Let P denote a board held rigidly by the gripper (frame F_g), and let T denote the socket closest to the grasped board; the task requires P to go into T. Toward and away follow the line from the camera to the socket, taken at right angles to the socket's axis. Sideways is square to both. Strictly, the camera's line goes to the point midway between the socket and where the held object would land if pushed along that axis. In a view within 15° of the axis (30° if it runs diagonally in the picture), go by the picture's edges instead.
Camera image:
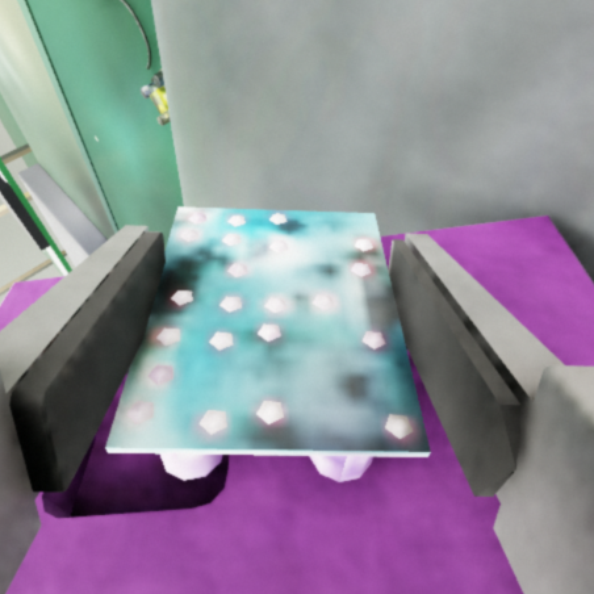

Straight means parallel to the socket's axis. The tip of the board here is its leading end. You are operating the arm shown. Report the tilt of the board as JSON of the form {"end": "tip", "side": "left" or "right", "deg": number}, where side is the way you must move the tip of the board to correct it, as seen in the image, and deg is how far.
{"end": "tip", "side": "right", "deg": 11}
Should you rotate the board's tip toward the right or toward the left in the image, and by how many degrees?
Toward the right, 11°
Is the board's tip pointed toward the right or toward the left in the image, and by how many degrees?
Toward the left, 11°
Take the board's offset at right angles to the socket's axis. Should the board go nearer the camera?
No
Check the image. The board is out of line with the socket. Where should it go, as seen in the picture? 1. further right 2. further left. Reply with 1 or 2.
2
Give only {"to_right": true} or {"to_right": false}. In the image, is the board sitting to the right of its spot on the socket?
{"to_right": true}
